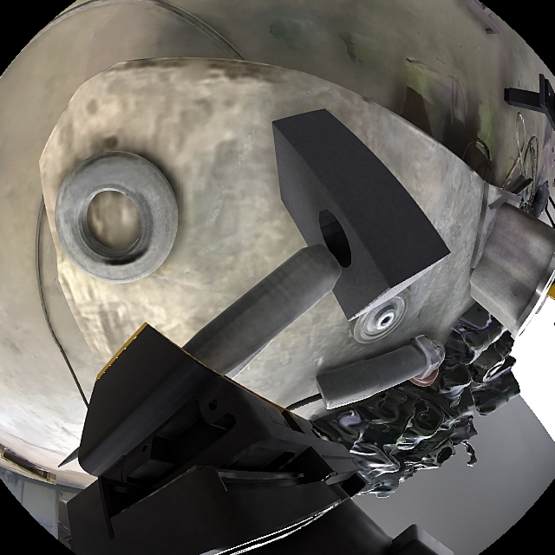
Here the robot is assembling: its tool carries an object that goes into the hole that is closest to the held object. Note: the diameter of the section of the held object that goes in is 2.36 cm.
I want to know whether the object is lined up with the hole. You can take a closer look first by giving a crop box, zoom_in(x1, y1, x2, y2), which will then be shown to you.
zoom_in(190, 150, 430, 390)
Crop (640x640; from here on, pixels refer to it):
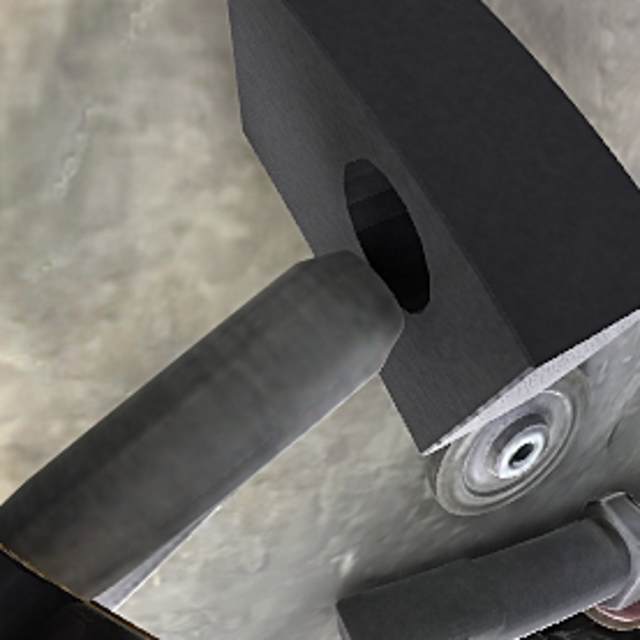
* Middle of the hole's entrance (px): x=384, y=236
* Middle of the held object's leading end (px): x=369, y=289
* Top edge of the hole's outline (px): x=348, y=159
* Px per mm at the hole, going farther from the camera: 2.0
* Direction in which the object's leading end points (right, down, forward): [0.77, -0.63, 0.08]
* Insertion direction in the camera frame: [0.91, -0.41, 0.06]
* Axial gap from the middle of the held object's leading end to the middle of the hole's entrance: 5 mm
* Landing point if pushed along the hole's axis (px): x=393, y=278
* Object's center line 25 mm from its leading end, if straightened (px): x=240, y=347

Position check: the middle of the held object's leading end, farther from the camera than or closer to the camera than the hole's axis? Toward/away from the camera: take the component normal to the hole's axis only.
Farther

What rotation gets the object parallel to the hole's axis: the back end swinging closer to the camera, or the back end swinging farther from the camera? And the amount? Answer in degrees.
1 deg farther

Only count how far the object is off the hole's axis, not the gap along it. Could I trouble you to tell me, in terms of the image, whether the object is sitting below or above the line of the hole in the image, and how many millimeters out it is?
Below, 7 mm

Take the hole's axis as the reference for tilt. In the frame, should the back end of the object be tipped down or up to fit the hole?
up

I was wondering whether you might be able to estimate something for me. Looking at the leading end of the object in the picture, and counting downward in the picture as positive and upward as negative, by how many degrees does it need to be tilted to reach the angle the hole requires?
+15°
